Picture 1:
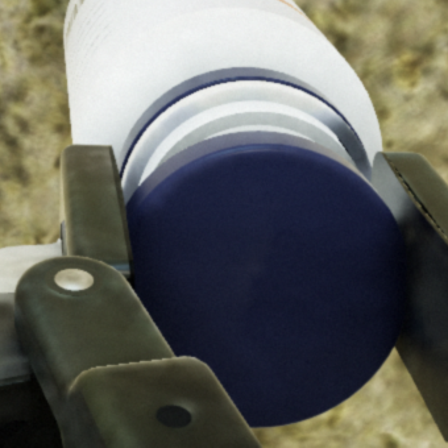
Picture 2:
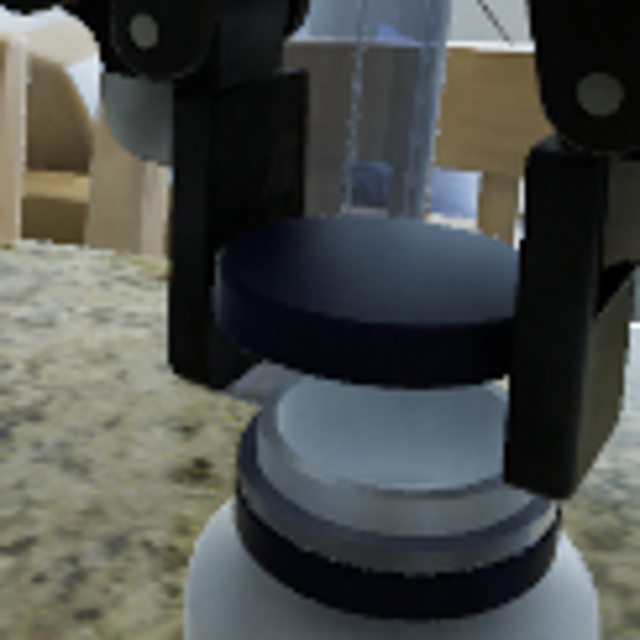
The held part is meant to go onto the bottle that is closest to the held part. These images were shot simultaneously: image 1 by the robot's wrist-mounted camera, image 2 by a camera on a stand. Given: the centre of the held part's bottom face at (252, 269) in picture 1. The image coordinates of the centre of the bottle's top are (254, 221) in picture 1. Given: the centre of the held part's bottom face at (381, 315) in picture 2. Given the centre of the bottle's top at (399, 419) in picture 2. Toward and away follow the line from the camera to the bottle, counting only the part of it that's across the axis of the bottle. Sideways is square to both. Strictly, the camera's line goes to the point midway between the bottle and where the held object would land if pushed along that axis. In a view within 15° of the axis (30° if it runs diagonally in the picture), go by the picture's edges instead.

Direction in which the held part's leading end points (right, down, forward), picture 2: [-0.06, 0.98, 0.19]
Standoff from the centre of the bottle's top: 13 mm

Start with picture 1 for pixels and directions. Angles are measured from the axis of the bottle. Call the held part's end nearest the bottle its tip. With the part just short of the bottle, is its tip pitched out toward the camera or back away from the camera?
Back away from the camera

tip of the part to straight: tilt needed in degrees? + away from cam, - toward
-2°
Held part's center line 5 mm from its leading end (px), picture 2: (384, 274)

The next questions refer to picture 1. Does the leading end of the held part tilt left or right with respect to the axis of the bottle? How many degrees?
1° left
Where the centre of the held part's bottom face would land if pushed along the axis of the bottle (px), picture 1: (235, 227)
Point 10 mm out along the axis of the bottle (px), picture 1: (267, 252)
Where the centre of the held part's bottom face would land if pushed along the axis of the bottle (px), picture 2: (375, 417)
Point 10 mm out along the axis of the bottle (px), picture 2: (404, 341)
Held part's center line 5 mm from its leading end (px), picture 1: (259, 286)
